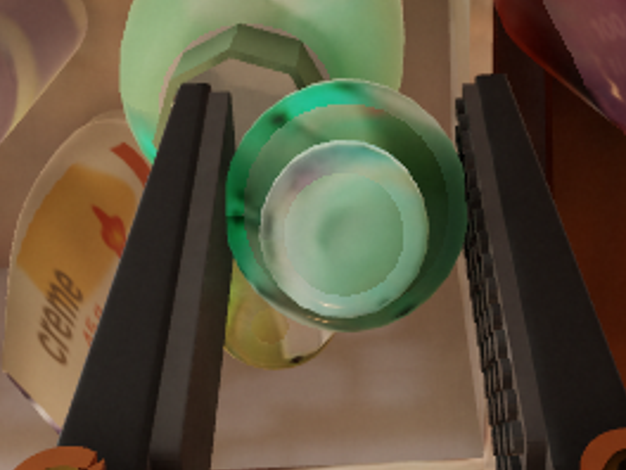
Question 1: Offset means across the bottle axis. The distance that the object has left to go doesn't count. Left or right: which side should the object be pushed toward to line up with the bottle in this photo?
left
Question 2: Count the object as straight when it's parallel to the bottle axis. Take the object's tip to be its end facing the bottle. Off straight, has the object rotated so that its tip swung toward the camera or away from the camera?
Away from the camera
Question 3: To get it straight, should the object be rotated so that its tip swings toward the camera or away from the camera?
Toward the camera
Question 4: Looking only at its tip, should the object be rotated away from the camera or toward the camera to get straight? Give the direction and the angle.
Toward the camera, 18.1°
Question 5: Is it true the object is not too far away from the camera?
No
